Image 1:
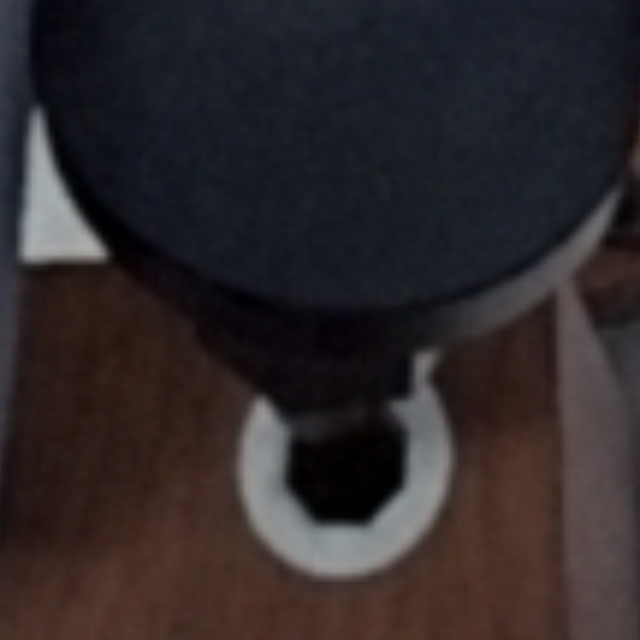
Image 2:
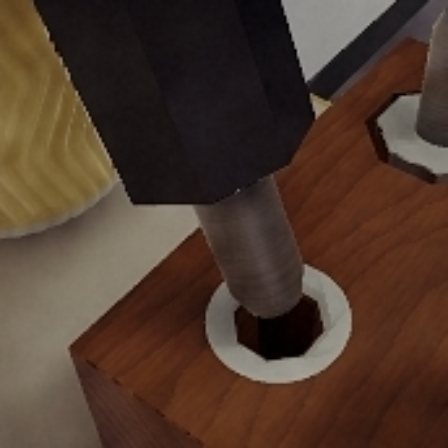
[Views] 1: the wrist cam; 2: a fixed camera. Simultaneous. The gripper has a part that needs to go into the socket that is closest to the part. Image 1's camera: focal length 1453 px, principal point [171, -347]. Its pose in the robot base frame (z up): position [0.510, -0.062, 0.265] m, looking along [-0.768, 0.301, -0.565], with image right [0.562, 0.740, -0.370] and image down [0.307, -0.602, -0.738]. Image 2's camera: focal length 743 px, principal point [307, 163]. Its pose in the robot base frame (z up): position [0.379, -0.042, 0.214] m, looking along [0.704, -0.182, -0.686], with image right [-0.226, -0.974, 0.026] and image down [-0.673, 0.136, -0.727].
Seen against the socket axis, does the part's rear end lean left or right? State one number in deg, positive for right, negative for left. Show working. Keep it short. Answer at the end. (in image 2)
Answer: Lower end at [274, 298]
30 mm back along its center line: [196, 100]
If it were straight, that would be at [273, 121]
The difference has a component of 79.5 px left
At about 9.56 px/mm, that's 79.5 / 9.56 = 8.3 mm
Its rear end leans asin(8.3 / 30) = 16° that way, so its lower end points right
So: -16
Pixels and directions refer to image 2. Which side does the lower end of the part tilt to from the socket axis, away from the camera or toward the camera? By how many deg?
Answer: Toward, 11°
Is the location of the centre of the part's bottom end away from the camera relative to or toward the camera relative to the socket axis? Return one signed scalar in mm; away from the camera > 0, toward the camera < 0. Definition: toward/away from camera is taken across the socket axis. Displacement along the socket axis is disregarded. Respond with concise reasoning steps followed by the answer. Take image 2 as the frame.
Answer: Image 2: lower end at [274, 298], socket at [278, 317]
Image 1: lower end at [314, 400], socket at [343, 453]
Let g be the gap along the axis, d the offset away from image 2's camera, and s the offset to the right in image 2
s ≈ -0.5 mm
In image 2 it looks 2.4 mm out along the axis: 0.57 g + 0.82 d = 2.4
In image 1 it looks 4.7 mm out along the axis: 0.47 g - 0.88 d + 0.07 s = 4.7
Solving: g = 6.8 mm, d = -1.8 mm
So: -1.8
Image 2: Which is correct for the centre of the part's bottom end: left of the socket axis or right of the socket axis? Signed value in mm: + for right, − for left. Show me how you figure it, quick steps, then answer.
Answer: Lower end at [274, 298], socket at [278, 317]
Gap along the axis ≈ 6.8 mm
Pushed straight in, it lands at [275, 328]
Its miss has a component of 3.5 px left
Scale that way ≈ 7.33 px/mm
Offset = 3.5 / 7.33 = 0.5 mm
So: -0.5
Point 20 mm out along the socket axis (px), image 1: [271, 351]
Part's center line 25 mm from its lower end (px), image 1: [321, 262]
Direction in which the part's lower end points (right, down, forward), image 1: [0.04, 0.77, 0.64]
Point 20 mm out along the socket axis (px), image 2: [278, 219]
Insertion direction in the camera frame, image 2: [-0.03, 0.73, 0.69]
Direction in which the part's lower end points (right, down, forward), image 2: [0.26, 0.81, 0.52]
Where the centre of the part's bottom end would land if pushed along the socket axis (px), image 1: [337, 433]
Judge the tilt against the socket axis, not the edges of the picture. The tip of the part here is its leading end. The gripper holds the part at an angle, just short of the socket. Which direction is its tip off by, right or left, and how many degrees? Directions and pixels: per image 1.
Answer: Left, 19 degrees
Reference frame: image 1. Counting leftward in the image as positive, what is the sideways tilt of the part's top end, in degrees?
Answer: -19°
